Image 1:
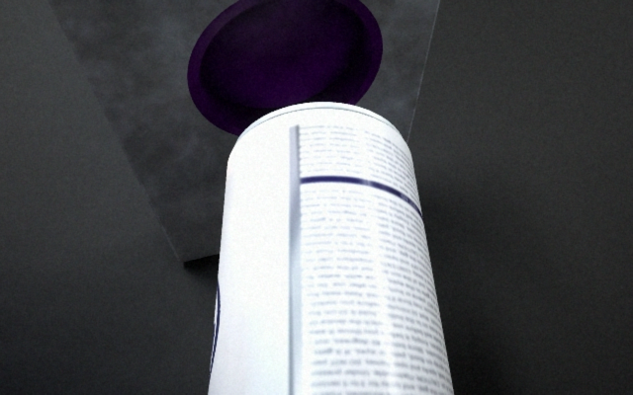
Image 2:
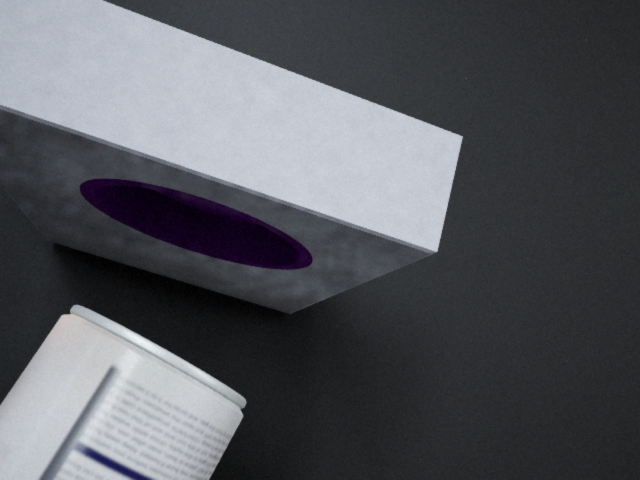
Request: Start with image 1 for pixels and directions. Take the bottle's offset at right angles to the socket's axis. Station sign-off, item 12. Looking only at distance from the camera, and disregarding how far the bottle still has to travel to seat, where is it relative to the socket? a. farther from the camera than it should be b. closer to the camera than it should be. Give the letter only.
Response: a

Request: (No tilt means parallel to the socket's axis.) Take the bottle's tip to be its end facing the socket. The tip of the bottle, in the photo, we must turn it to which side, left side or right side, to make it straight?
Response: left

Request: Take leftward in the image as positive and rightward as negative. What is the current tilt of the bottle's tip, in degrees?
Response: -13°

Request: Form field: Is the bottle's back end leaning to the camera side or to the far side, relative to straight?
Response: The back end leans 4° to the camera side.
